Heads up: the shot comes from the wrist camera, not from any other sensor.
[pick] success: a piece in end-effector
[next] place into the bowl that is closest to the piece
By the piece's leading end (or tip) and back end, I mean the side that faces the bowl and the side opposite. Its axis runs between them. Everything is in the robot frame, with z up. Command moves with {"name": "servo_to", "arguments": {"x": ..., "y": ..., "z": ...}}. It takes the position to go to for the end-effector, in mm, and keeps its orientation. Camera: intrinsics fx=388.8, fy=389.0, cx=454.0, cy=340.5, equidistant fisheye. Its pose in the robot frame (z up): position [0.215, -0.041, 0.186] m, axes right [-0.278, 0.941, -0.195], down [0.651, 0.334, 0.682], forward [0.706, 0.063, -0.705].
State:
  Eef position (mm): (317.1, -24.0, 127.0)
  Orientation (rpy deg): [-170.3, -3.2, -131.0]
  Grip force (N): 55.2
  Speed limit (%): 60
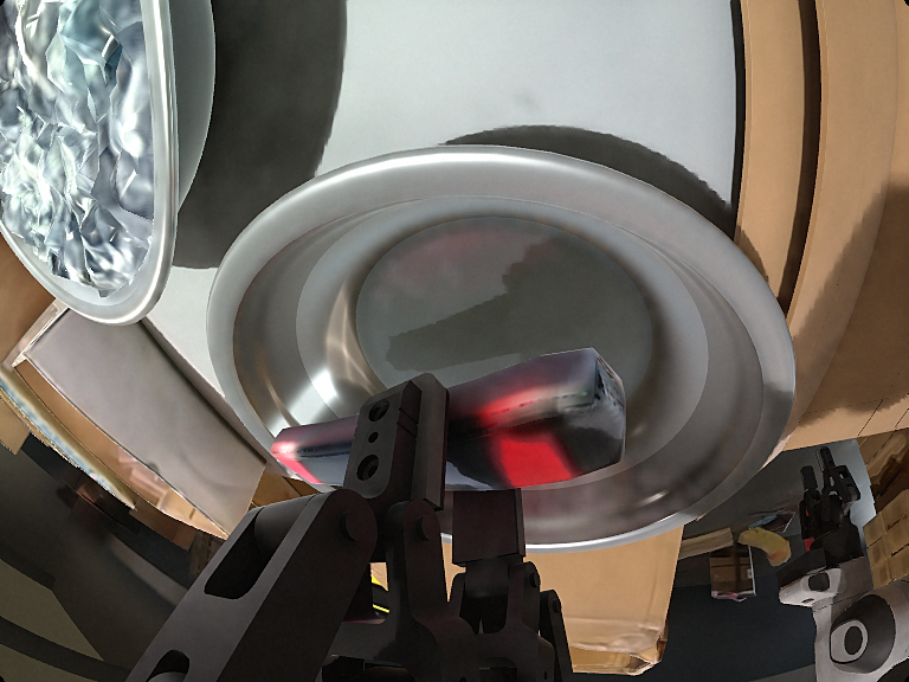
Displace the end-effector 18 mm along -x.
{"name": "servo_to", "arguments": {"x": 299.1, "y": -24.0, "z": 127.0}}
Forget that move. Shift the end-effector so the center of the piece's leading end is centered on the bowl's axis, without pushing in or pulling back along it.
{"name": "servo_to", "arguments": {"x": 347.8, "y": 6.1, "z": 127.0}}
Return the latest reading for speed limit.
60%
